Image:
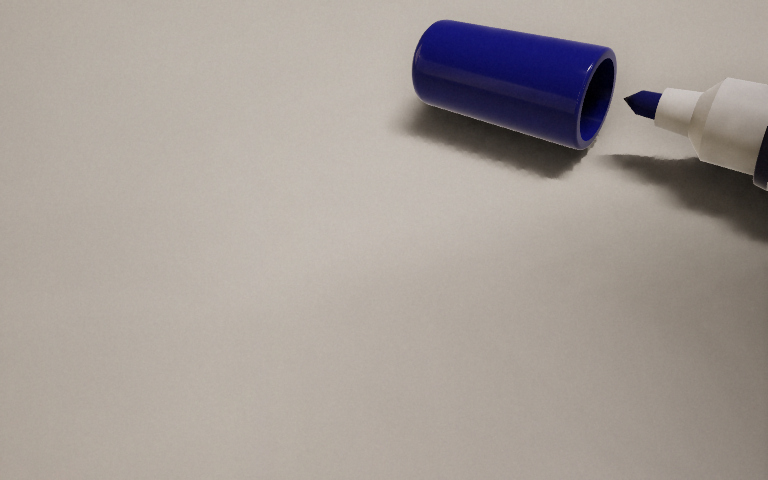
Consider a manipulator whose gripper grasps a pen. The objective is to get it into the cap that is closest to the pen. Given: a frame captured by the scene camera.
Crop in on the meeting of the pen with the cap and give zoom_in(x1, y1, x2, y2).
zoom_in(490, 0, 760, 270)
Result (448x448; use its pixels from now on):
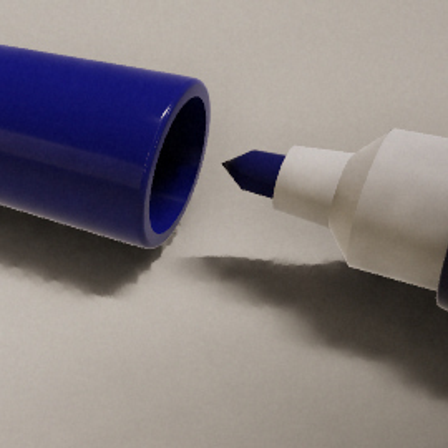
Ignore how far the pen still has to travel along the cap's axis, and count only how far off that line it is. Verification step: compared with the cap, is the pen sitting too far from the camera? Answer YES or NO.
NO
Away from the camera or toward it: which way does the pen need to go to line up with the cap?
away
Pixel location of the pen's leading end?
[221, 163]
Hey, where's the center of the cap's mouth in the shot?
[178, 166]
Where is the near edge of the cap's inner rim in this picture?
[156, 161]
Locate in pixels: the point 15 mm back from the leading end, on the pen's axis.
[362, 196]
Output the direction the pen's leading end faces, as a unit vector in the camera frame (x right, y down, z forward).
[-0.82, -0.31, 0.48]
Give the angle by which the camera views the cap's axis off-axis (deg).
73 deg
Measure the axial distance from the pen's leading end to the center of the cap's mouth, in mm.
5 mm
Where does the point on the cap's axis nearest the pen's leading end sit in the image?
[220, 176]
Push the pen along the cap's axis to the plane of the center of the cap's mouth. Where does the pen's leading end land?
[178, 153]
